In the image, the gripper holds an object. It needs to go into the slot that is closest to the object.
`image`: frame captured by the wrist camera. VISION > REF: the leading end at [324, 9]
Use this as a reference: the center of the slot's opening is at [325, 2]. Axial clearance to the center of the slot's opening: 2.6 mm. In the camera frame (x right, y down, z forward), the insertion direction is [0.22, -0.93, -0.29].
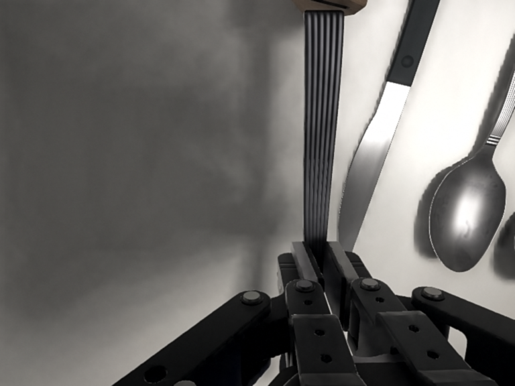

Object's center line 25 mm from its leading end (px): [321, 79]
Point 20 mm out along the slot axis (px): [311, 57]
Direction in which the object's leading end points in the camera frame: [0.00, -0.96, -0.26]
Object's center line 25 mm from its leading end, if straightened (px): [306, 77]
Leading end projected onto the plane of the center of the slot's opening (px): [325, 2]
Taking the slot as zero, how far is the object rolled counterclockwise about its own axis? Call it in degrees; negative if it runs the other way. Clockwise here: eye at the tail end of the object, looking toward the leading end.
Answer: -1.8
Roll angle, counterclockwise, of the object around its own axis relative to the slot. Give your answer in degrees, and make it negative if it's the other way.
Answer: -1.8
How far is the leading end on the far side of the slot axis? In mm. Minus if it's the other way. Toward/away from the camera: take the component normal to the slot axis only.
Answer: -0.4
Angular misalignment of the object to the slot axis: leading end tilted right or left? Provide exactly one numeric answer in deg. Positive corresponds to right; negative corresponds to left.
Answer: -12.9
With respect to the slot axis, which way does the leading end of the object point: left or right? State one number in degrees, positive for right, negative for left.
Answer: -12.9
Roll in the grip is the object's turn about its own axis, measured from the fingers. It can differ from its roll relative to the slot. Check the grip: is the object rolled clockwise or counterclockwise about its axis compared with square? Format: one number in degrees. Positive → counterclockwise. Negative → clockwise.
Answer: -0.5
